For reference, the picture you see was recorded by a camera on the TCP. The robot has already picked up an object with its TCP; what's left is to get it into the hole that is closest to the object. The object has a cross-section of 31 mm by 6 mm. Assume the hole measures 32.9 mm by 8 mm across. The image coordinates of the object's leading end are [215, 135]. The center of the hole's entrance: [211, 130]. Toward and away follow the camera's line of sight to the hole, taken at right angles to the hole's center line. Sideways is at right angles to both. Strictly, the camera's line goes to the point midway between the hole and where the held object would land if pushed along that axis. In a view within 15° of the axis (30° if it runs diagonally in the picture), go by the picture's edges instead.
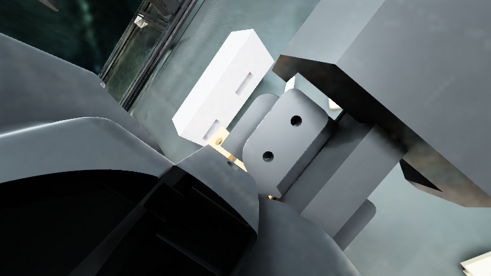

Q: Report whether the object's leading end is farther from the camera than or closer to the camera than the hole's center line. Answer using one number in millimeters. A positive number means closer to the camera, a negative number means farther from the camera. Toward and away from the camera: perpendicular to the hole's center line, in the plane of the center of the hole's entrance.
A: -0.3
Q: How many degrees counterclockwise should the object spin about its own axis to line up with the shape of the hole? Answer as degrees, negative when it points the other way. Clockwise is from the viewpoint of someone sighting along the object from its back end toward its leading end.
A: 10
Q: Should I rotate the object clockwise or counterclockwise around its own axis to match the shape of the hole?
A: counterclockwise
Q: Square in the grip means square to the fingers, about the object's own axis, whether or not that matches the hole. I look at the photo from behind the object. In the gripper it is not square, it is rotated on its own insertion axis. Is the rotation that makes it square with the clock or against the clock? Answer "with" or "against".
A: against
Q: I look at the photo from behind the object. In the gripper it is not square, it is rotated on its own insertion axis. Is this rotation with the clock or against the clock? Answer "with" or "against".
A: with
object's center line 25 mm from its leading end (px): [222, 144]
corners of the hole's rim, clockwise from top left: [216, 118], [220, 121], [206, 140], [202, 138]
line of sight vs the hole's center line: 32 deg
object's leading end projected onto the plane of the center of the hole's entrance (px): [211, 130]
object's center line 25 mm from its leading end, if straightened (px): [223, 144]
